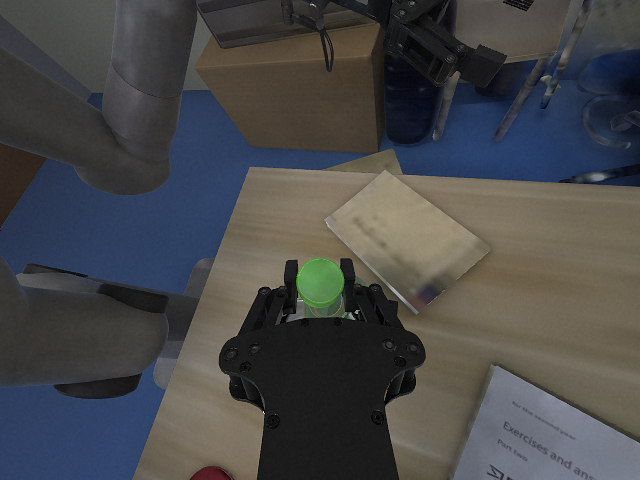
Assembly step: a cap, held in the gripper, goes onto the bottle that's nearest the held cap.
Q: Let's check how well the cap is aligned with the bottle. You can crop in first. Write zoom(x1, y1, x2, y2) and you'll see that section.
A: zoom(240, 230, 360, 350)
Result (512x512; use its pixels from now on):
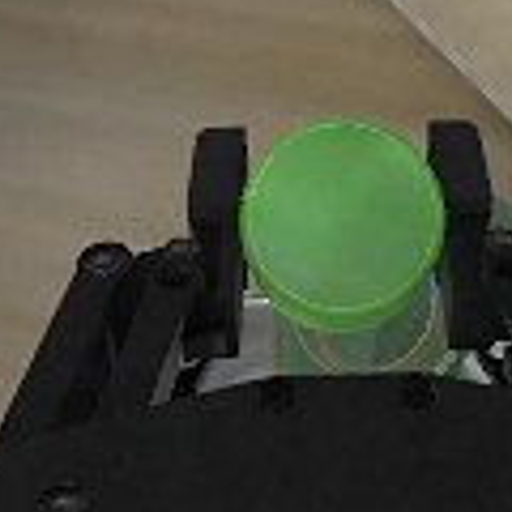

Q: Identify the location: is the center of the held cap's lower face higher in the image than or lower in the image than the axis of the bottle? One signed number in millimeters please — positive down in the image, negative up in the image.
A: -9.2

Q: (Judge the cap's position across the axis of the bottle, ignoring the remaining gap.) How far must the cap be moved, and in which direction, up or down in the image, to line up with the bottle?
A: 9.2 mm down

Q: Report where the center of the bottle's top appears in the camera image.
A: [365, 298]

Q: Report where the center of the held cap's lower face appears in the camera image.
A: [340, 235]

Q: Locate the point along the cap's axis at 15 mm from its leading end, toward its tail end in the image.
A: [340, 216]

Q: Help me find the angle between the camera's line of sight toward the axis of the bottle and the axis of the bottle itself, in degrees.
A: 16°

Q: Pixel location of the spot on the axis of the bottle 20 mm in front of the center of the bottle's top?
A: [331, 278]

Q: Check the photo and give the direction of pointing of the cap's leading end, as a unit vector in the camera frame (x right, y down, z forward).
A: [0.00, 0.35, 0.94]

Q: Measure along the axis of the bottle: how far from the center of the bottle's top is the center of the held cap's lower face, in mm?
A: 4.7 mm

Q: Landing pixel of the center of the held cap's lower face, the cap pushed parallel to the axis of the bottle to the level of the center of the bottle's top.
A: [347, 241]

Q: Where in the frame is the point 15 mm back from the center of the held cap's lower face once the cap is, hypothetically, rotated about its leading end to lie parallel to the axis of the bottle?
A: [314, 215]
